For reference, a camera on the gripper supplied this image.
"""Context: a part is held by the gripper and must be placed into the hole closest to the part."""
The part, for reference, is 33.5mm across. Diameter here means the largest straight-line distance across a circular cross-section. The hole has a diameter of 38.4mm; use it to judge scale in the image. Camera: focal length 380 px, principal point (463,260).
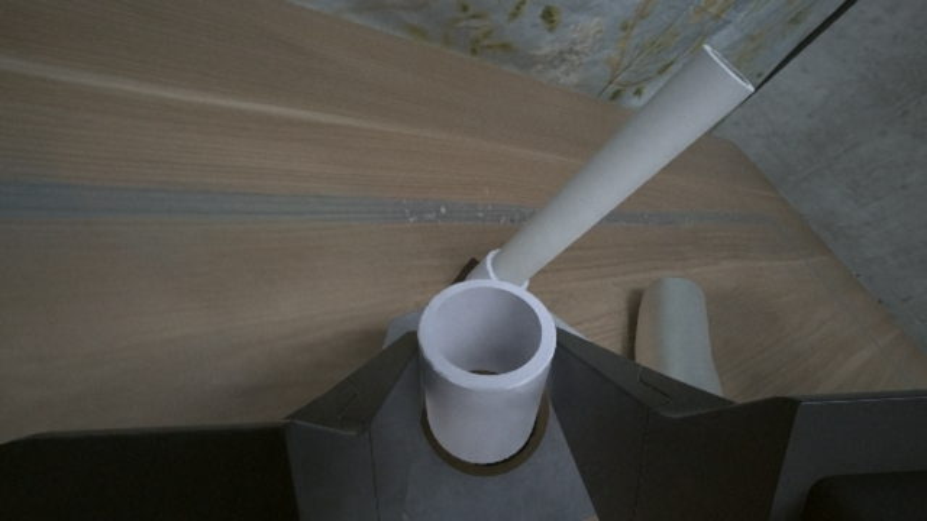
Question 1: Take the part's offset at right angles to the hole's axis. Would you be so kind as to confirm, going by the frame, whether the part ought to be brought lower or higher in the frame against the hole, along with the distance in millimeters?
Higher, 2.7 mm
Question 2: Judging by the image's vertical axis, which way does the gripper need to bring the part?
Up
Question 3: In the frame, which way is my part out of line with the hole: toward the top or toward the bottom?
bottom
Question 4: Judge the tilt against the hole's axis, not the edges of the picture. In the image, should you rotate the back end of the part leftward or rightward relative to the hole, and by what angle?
Leftward, 7°
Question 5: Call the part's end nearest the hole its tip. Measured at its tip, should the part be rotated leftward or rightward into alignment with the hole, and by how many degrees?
Rightward, 7°
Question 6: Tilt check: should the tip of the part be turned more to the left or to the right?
right
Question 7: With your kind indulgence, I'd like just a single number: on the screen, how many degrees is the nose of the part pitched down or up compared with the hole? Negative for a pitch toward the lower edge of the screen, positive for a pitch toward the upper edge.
-20°
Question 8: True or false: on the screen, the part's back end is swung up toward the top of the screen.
True
